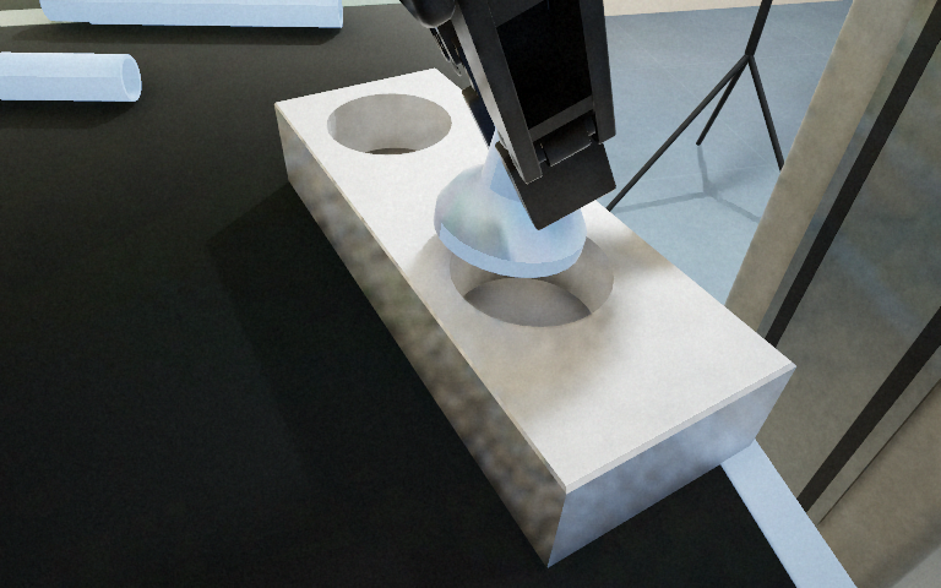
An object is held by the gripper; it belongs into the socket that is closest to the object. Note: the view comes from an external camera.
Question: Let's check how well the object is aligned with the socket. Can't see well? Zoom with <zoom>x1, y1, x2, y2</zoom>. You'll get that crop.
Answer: <zoom>390, 100, 700, 410</zoom>
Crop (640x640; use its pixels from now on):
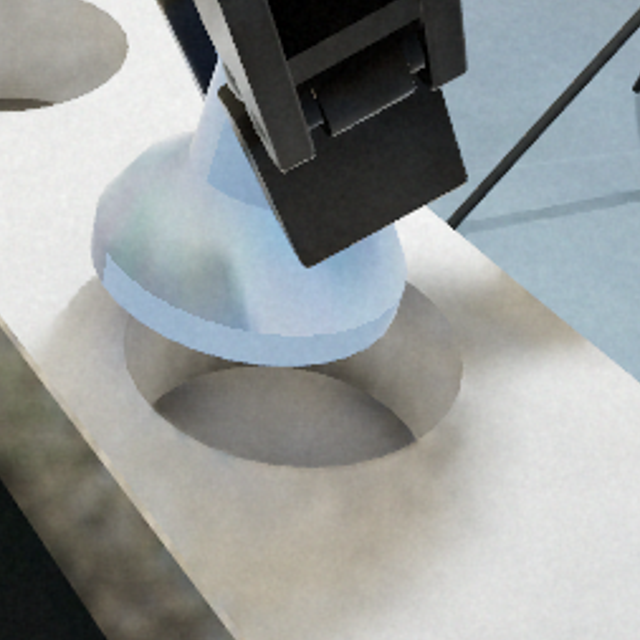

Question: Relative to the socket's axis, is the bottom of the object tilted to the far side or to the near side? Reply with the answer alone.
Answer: near side

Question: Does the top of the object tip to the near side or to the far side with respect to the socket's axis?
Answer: far side

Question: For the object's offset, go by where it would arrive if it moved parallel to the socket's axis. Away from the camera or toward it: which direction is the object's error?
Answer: Away from the camera.

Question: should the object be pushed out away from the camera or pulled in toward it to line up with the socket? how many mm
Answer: pulled in toward the camera, 8 mm

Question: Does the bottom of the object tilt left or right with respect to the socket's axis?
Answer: left

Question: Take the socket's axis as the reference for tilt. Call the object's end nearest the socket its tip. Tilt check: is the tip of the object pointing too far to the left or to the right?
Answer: left
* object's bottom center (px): [245, 265]
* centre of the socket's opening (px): [292, 345]
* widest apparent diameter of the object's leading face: 313 px
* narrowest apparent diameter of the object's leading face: 173 px
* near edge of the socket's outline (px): [282, 466]
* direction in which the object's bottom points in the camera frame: [-0.17, 0.75, 0.64]
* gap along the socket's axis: 4 mm
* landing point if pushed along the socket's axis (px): [242, 296]
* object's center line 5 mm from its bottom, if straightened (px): [248, 229]
